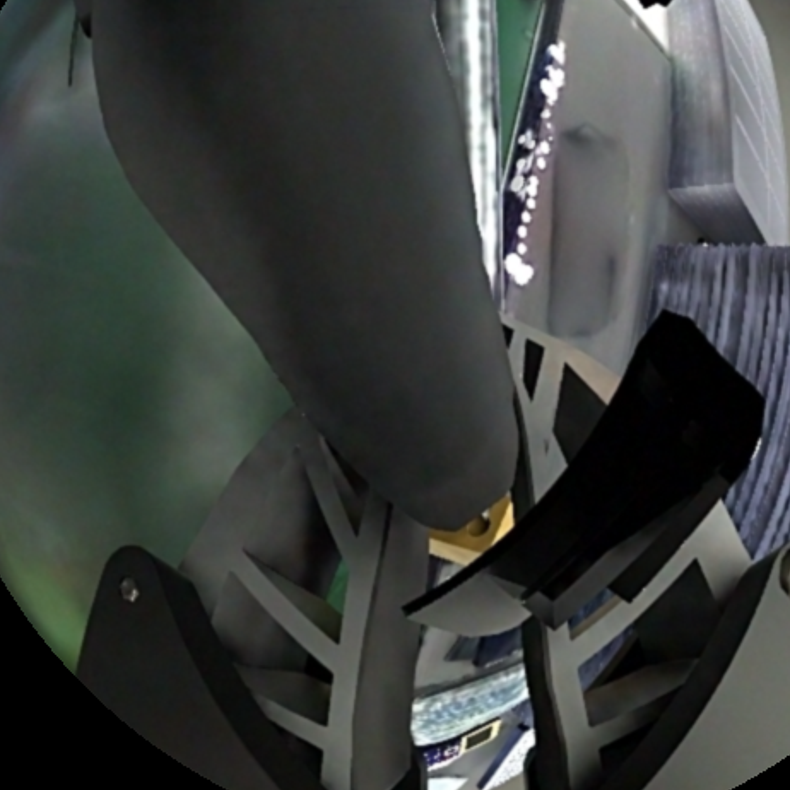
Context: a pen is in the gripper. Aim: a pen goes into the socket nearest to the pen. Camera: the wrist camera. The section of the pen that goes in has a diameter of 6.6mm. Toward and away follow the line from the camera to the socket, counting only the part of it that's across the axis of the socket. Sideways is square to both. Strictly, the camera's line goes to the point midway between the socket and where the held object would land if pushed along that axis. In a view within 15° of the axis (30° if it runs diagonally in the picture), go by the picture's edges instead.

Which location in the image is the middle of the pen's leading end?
(485, 519)
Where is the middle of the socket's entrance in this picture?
(478, 525)
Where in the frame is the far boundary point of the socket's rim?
(471, 519)
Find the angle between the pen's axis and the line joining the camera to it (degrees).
31
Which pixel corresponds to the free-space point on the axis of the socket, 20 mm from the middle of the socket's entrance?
(446, 497)
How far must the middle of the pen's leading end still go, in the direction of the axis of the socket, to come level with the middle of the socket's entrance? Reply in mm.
3.1 mm
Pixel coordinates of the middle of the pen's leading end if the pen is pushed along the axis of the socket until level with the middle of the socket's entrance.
(490, 523)
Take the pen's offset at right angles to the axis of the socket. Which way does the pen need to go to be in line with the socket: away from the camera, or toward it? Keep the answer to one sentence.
It needs to go away from the camera.
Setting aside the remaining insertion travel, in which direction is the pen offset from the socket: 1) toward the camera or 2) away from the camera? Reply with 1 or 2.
1
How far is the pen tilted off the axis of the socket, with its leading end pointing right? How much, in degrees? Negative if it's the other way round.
-21
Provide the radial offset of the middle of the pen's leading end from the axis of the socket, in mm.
4.2
